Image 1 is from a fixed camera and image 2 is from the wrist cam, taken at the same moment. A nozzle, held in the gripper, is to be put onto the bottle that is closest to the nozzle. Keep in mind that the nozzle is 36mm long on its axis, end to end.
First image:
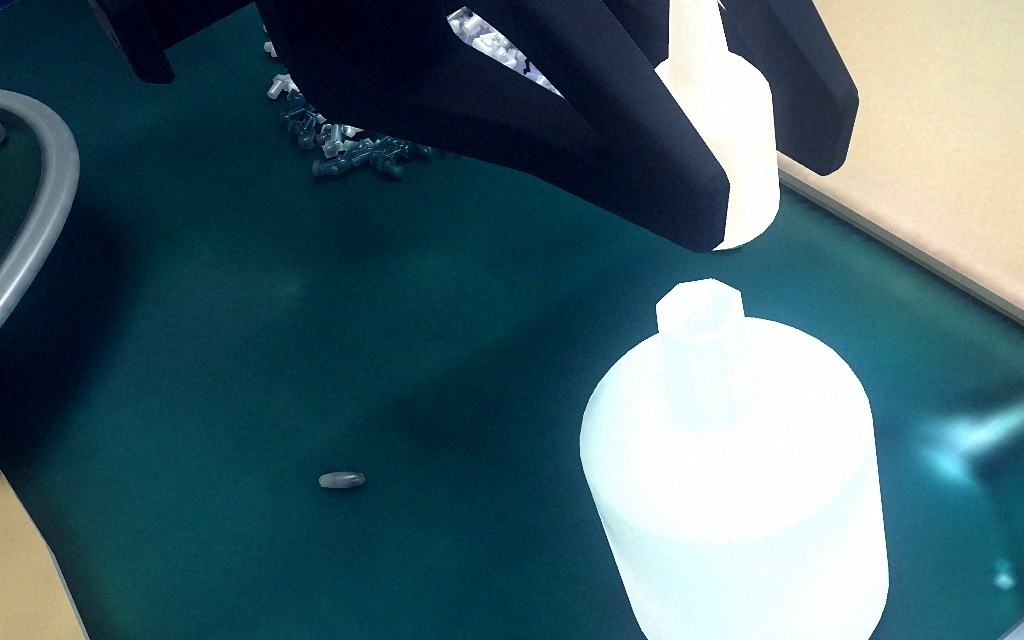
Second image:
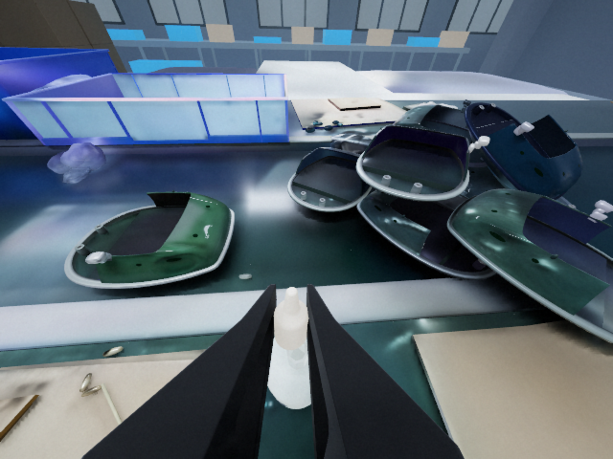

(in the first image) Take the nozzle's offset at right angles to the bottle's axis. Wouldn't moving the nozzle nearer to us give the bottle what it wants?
No

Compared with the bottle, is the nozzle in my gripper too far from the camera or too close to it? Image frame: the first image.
It's too close to the camera.

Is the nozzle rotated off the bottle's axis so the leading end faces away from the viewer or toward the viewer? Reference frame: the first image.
away

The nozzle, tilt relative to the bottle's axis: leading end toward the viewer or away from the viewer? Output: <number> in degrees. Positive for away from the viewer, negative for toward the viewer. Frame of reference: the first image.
8

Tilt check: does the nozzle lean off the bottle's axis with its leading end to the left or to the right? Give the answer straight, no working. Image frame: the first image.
left

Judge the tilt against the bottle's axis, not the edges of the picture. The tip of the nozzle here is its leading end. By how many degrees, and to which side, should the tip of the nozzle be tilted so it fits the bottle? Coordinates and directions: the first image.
4° to the right

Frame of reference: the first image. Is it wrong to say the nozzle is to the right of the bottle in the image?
No

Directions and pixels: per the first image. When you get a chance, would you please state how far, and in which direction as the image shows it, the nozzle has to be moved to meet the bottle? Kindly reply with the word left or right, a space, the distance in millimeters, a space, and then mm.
left 4 mm
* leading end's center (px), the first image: (713, 200)
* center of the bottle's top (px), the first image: (699, 310)
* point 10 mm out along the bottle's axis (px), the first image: (690, 259)
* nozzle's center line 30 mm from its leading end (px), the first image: (703, 23)
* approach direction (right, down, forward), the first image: [0.22, 0.69, 0.69]
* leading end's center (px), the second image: (291, 332)
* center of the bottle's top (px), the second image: (297, 350)
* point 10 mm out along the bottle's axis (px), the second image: (297, 345)
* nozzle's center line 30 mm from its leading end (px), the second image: (289, 298)
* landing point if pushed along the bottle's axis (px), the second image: (292, 344)
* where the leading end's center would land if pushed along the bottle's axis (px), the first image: (730, 311)
